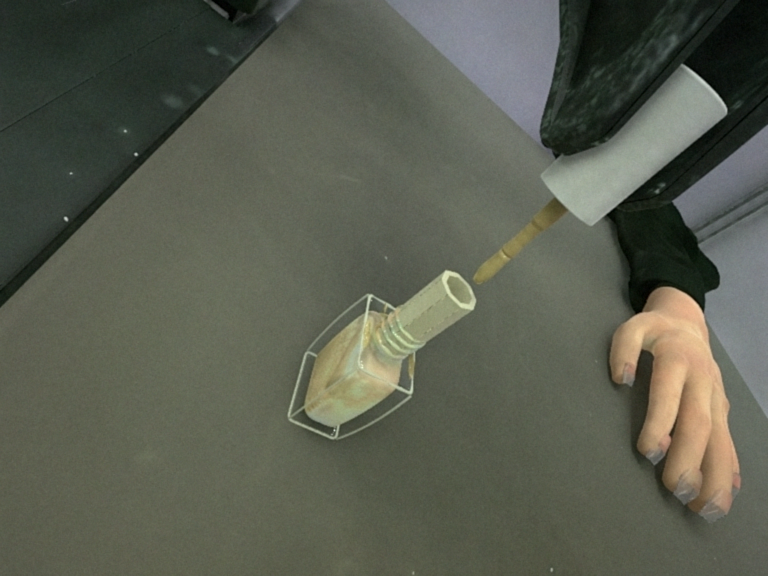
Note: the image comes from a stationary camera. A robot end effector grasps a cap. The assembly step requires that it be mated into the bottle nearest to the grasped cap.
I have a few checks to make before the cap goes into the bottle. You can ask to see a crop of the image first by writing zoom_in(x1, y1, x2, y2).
zoom_in(410, 150, 600, 340)
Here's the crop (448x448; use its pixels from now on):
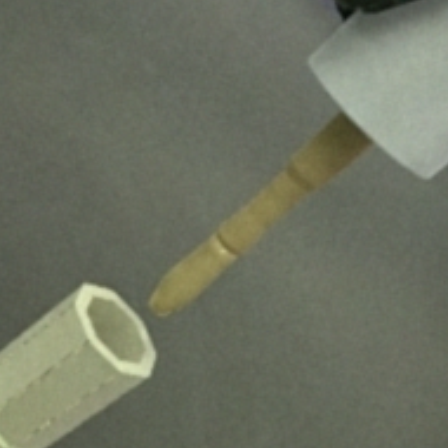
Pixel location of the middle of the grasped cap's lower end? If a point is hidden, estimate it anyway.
(155, 308)
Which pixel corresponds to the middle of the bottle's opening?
(116, 330)
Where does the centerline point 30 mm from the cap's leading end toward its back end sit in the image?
(395, 93)
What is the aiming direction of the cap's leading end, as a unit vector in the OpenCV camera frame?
[-0.58, 0.62, 0.53]
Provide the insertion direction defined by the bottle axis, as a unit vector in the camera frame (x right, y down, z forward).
[-0.61, 0.53, 0.59]
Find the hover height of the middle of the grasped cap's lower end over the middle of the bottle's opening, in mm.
2.0 mm
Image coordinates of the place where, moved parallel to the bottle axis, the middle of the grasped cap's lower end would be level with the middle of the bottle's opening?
(141, 318)
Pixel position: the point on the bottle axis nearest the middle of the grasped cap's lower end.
(131, 319)
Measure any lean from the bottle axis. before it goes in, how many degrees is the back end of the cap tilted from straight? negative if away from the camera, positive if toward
-4°
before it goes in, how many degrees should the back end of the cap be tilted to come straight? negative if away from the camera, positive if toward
+4°
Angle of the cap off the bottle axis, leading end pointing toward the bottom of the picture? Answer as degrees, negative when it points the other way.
5
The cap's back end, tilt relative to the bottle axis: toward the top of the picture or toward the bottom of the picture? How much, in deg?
up, 5 degrees
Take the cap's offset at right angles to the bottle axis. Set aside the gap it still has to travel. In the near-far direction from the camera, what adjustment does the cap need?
Move it nearer the camera.
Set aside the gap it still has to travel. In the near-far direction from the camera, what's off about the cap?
It's too far from the camera.
